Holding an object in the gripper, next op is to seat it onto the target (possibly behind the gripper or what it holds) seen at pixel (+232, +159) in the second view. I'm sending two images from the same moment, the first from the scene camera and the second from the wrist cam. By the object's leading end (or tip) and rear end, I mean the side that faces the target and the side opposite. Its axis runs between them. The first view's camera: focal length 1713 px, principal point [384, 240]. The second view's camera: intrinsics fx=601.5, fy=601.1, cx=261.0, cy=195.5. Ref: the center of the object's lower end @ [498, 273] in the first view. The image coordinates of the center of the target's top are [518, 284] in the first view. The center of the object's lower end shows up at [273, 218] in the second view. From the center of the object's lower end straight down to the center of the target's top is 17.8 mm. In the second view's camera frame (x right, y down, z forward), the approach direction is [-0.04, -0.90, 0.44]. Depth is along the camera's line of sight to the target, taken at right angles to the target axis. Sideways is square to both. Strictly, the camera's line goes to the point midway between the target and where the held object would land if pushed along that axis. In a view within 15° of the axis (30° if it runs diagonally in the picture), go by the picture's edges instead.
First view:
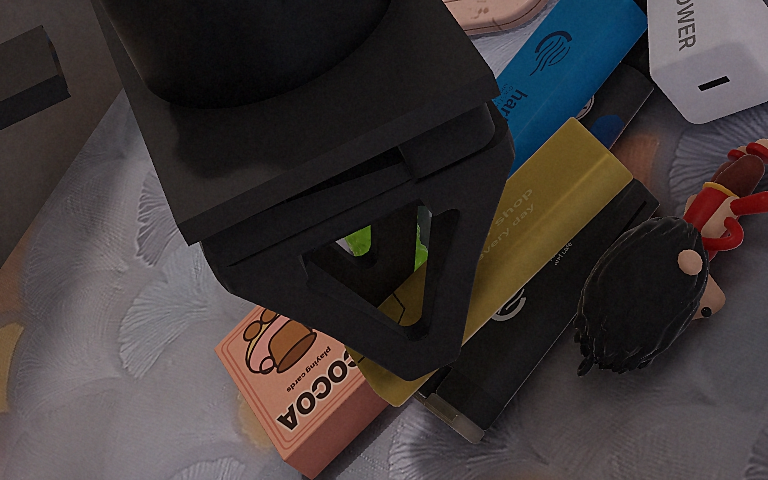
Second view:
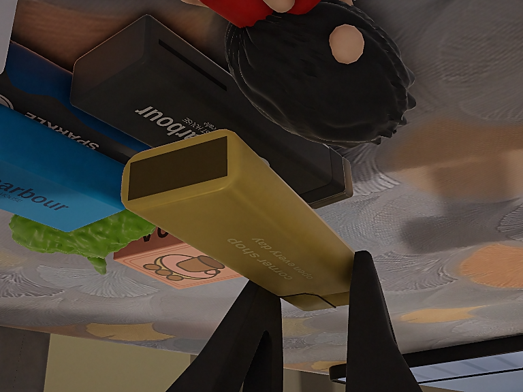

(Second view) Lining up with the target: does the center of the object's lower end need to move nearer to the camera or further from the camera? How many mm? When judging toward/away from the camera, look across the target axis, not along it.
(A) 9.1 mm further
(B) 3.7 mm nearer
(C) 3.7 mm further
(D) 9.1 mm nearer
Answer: C

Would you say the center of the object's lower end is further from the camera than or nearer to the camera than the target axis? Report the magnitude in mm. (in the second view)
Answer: 3.7 mm nearer

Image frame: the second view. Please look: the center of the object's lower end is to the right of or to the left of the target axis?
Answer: Right

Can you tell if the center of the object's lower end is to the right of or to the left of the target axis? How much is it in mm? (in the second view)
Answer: 9.2 mm right

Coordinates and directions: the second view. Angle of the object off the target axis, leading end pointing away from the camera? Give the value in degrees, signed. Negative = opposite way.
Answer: -1.1

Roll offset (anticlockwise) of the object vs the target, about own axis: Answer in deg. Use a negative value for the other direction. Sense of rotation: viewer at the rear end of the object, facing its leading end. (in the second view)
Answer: -12.3

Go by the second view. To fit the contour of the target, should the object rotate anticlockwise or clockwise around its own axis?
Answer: Anticlockwise
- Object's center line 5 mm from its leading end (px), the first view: [487, 263]
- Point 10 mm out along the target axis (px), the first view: [498, 265]
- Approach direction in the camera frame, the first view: [0.57, 0.49, 0.66]
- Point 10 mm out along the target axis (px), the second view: [233, 195]
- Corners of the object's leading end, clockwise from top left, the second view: [125, 152], [232, 122], [369, 260], [297, 272]
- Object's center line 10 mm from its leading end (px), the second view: [275, 260]
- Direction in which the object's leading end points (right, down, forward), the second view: [-0.03, -0.90, 0.42]
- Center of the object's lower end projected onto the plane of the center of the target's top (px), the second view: [270, 150]
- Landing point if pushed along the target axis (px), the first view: [535, 307]
